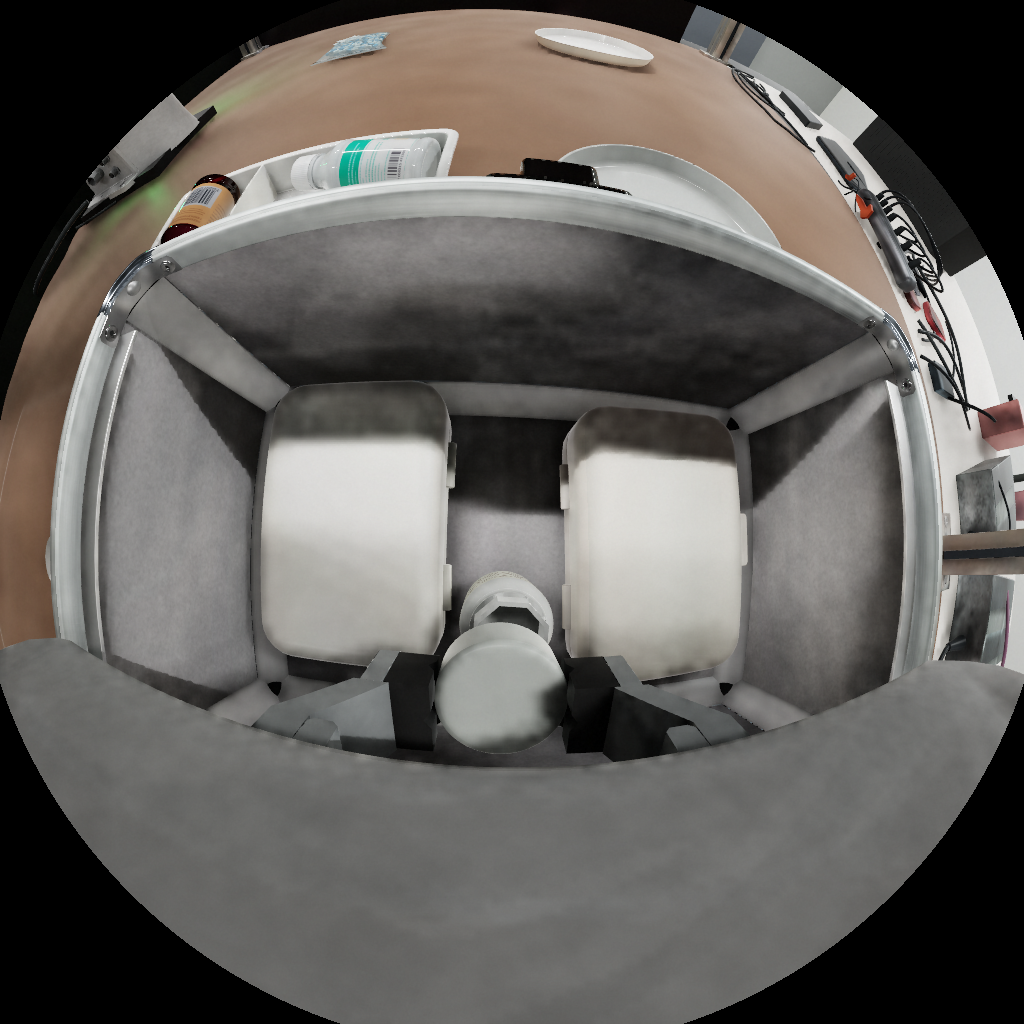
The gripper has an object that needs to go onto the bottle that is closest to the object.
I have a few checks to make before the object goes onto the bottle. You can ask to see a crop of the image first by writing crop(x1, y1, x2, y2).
crop(400, 540, 600, 740)
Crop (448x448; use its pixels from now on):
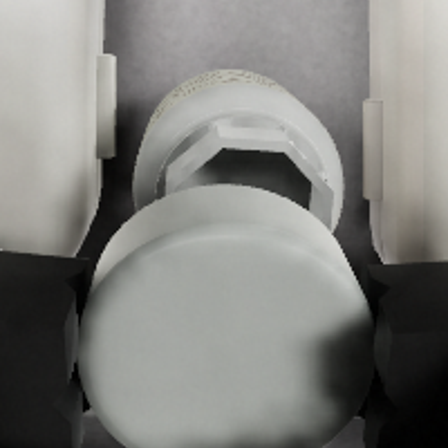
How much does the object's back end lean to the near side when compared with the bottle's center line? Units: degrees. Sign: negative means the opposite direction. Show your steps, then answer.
If it were straight, the object would be seen about 21° from end-on
It's seen about 25° from end-on
Its back end leans 25 - 21 = 4° to the far side, so its leading end points to the near side
Final answer: -4
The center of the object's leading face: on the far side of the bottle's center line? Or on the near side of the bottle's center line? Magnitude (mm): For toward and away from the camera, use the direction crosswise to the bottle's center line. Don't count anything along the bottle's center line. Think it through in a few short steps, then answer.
Leading end at [223, 306], bottle at [247, 221]
Gap along the axis ≈ 19.6 mm
Pushed straight on, it lands at [216, 255]
Its miss has a component of 28.2 px to the far side
Scale that way ≈ 7.02 px/mm
Offset = 28.2 / 7.02 = 4.0 mm
Final answer: Far side, 4.0 mm
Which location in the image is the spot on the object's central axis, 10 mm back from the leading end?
[226, 347]
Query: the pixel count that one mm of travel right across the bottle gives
7.5
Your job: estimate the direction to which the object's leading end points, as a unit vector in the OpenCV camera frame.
[-0.07, 0.00, 1.00]
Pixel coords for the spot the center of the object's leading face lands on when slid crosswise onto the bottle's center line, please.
[260, 266]
